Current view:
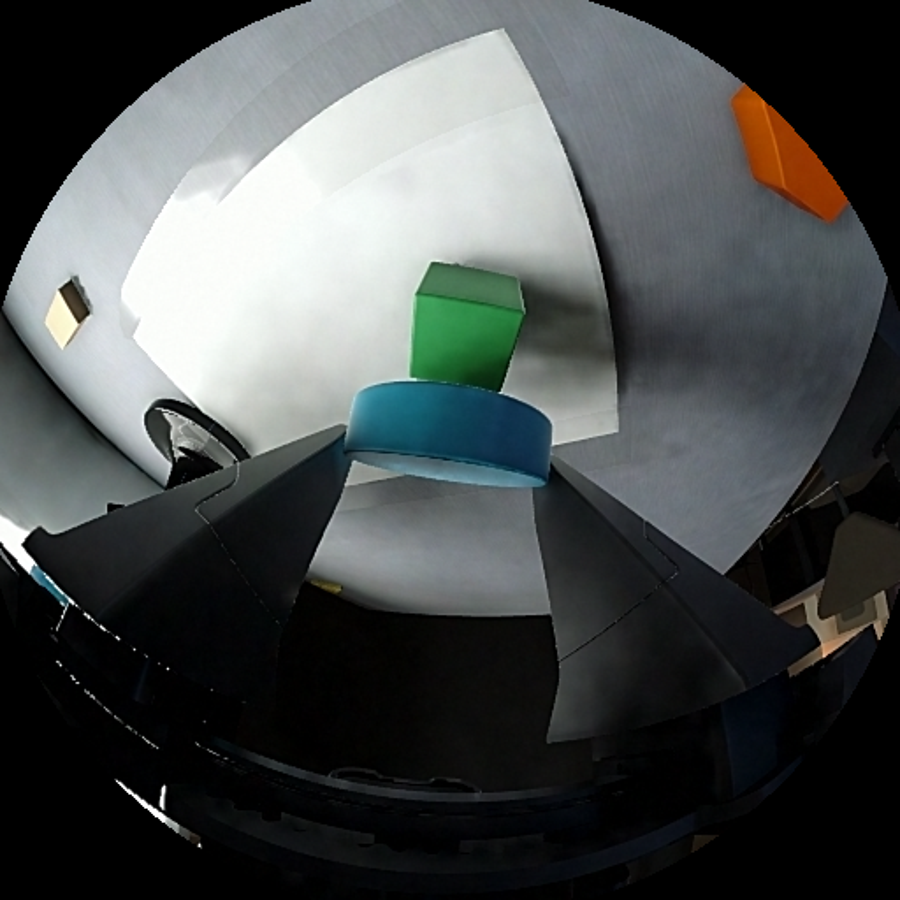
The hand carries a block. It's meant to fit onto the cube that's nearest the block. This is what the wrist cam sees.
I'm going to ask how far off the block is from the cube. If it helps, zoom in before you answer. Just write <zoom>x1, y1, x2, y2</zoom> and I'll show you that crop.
<zoom>310, 250, 630, 570</zoom>
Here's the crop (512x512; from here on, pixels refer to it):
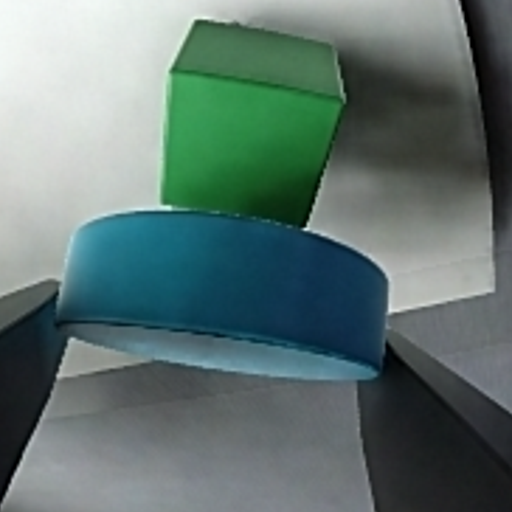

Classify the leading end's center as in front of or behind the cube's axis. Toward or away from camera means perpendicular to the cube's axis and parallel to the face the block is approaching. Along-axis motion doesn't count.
Behind

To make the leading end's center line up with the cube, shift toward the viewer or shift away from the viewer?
Toward

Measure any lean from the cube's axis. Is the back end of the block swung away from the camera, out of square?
Yes

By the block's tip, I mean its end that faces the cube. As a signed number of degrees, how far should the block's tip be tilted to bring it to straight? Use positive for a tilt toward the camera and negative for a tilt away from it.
-28.9°

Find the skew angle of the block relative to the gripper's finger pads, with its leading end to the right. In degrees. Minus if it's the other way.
0.3

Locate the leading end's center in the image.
(229, 270)

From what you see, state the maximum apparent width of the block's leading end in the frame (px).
321 px

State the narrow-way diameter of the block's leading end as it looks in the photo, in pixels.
90 px

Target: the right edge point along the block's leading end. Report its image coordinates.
(381, 293)

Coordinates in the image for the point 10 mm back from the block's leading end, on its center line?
(220, 330)

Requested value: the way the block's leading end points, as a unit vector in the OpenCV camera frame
[0.14, -0.98, 0.16]

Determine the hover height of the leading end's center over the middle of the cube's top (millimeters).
12 mm

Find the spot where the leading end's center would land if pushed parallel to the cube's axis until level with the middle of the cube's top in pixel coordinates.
(235, 221)

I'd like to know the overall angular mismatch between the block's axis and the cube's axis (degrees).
29.0°
